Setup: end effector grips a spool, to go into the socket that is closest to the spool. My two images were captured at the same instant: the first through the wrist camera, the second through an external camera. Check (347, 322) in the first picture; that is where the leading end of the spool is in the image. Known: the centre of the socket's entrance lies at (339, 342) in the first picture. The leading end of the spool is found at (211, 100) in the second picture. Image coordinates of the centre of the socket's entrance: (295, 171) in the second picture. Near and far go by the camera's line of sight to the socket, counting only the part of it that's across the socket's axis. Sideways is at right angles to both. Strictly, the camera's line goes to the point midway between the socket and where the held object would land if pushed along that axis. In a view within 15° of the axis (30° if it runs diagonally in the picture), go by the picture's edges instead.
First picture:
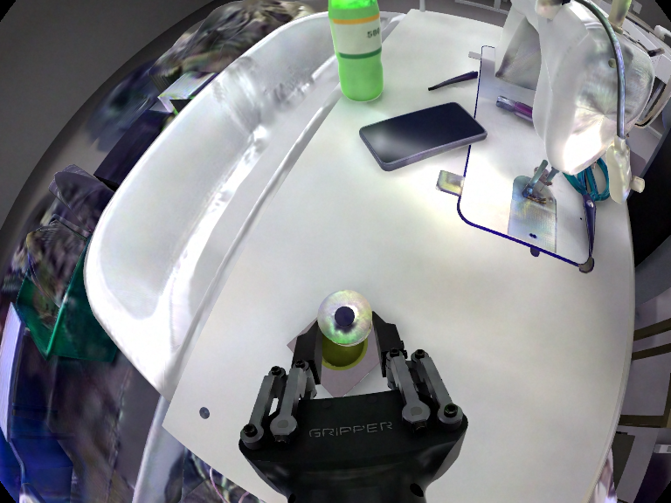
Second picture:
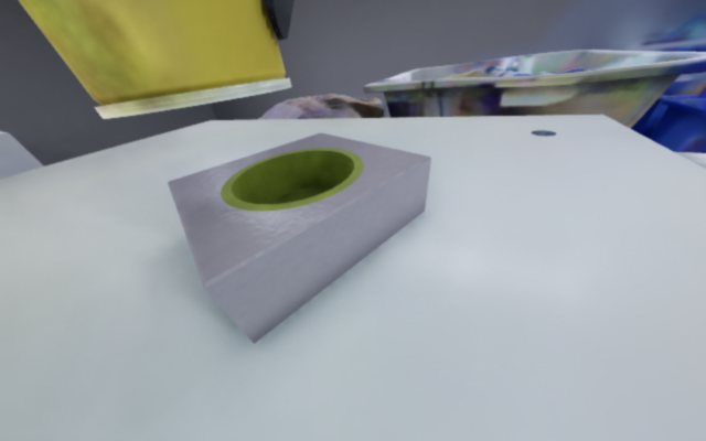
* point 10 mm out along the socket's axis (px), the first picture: (337, 341)
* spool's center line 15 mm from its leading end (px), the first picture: (346, 319)
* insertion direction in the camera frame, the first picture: [0.14, 0.41, 0.90]
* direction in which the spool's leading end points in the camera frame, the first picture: [0.12, 0.40, 0.91]
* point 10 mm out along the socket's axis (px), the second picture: (286, 142)
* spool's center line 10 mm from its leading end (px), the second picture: (185, 43)
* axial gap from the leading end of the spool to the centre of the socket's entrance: 24.5 mm
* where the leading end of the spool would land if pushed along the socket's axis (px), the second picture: (253, 192)
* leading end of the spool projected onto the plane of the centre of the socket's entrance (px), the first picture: (350, 327)
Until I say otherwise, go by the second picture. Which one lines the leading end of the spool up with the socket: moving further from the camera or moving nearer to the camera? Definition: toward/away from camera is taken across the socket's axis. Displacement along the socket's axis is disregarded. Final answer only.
further
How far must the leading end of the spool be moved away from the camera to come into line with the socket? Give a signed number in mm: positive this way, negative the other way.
7.7
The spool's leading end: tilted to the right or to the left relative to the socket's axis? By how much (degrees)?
1° right
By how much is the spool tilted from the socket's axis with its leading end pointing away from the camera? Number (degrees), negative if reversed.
-1
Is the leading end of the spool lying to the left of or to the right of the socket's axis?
left
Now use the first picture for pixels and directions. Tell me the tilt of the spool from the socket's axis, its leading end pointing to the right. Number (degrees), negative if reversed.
-1
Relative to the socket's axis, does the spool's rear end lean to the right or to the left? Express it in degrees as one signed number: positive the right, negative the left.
1
